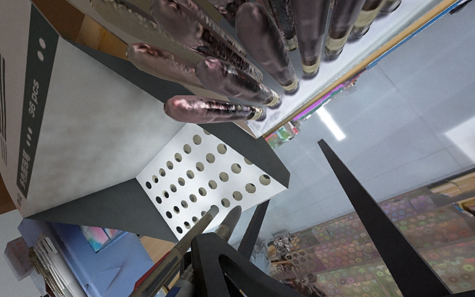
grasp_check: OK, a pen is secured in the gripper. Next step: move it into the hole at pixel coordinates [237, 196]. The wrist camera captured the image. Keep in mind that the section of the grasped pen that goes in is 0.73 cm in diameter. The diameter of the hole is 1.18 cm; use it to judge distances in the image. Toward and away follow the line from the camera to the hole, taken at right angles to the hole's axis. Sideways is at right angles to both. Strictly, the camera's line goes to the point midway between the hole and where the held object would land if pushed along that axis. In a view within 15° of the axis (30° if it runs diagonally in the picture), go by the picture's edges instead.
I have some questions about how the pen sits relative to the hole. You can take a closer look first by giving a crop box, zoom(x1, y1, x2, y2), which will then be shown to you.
zoom(200, 160, 300, 260)
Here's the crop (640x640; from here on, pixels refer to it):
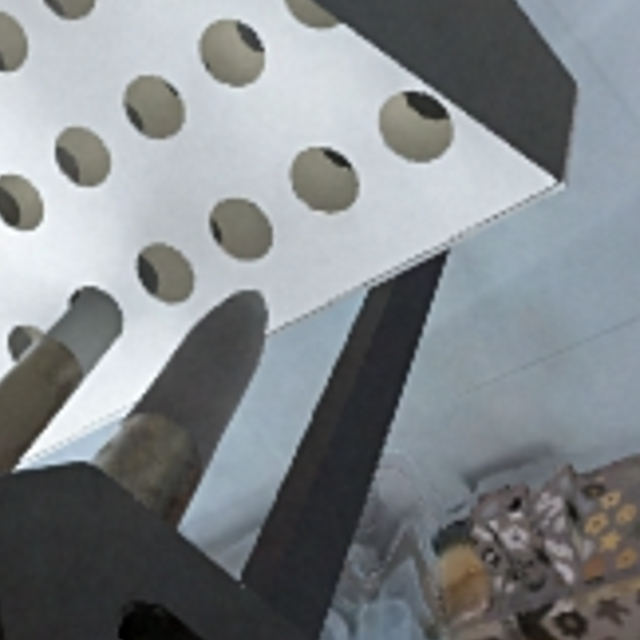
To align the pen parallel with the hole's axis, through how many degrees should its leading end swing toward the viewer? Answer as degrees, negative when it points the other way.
+14.7
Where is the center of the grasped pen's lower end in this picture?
(256,297)
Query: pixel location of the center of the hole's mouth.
(240,229)
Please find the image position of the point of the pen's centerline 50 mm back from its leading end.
(153,462)
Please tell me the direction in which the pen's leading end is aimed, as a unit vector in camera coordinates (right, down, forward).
[0.24, 0.00, 0.97]
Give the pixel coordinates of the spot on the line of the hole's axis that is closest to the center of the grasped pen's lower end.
(214,265)
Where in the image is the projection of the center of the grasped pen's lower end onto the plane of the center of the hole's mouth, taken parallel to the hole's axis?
(280,259)
